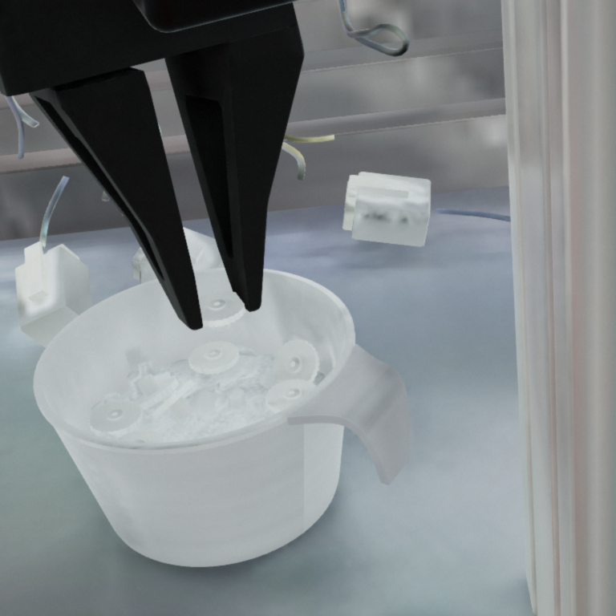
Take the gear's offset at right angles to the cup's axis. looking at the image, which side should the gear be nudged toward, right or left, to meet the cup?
left

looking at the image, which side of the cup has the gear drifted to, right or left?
right

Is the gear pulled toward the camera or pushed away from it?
pulled
